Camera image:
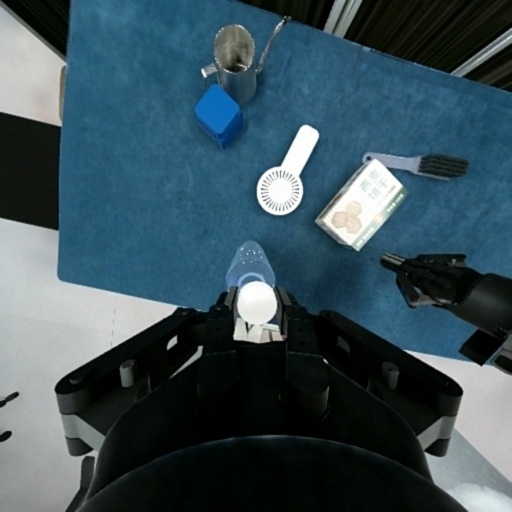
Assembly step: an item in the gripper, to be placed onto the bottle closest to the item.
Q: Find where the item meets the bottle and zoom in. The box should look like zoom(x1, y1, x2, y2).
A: zoom(210, 220, 310, 320)
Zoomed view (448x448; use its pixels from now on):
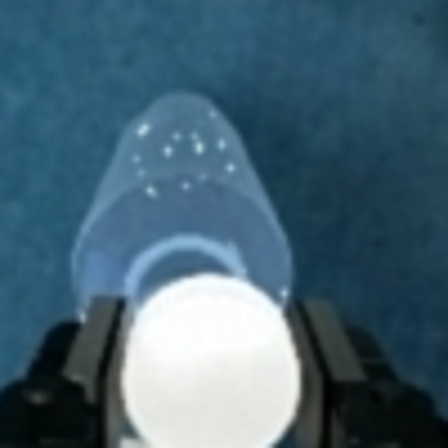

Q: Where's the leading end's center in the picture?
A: [209, 357]

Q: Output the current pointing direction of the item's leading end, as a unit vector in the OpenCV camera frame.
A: [-0.02, -0.09, 1.00]

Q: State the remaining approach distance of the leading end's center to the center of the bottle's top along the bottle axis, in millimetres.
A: Hard to tell from this far: about 26 to 47 mm. A closer look would help.

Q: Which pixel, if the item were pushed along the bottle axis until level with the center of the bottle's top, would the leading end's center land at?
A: [203, 281]

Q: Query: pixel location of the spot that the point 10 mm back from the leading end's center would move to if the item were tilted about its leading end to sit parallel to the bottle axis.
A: [211, 381]

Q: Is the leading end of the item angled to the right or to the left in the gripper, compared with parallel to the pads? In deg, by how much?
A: 1° left

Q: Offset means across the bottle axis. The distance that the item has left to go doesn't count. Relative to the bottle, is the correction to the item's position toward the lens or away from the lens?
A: Away from the lens

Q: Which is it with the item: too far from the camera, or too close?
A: Too close to the camera, 5 mm.

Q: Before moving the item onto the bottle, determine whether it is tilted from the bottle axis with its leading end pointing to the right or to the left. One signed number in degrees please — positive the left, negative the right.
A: 0
